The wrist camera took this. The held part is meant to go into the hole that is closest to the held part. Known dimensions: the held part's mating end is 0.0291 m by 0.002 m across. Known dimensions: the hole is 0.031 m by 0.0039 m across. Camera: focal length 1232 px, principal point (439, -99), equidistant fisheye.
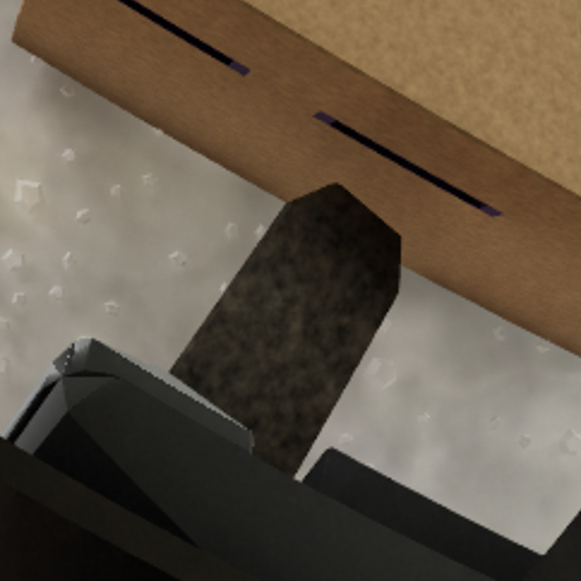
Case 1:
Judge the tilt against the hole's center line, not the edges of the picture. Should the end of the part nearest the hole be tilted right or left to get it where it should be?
left
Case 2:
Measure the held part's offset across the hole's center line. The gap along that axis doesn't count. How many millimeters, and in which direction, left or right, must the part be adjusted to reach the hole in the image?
3 mm, right
